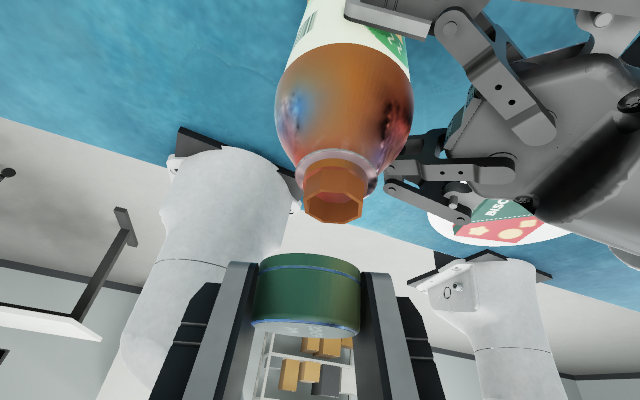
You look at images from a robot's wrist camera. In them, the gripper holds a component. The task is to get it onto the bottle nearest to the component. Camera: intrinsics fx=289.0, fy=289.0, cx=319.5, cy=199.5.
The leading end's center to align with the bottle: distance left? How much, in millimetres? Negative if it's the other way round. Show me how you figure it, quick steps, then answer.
Leading end at [310, 271], bottle at [332, 208]
Gap along the axis ≈ 29.3 mm
Pushed straight on, it lands at [320, 190]
Its miss has a component of 13.8 px left
Scale that way ≈ 2.8 px/mm
Offset = 13.8 / 2.8 = 4.9 mm
Answer: -4.9
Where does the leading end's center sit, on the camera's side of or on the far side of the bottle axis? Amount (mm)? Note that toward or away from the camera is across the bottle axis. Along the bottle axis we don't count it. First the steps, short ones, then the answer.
Leading end at [310, 271], bottle at [332, 208]
Gap along the axis ≈ 29.3 mm
Pushed straight on, it lands at [320, 190]
Its miss has a component of 16.4 px towards the camera
Scale that way ≈ 1.65 px/mm
Offset = 16.4 / 1.65 = 9.9 mm
Answer: 9.9 mm to the camera's side
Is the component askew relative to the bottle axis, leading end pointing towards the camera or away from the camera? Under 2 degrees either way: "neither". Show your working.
If it were straight, the component would be seen about 68° from end-on
It's seen about 72° from end-on
Its tail end leans 72 - 68 = 4° away from the camera, so its leading end points towards the camera
Answer: Towards
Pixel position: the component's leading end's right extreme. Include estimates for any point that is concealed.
[360, 275]
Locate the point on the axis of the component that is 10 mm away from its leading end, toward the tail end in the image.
[306, 308]
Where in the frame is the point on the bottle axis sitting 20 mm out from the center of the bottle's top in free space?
[327, 257]
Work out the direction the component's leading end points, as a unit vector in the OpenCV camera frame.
[0.08, -0.85, 0.52]
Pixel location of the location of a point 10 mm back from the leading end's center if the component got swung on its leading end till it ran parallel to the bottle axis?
[305, 307]
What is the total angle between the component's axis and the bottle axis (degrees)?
5
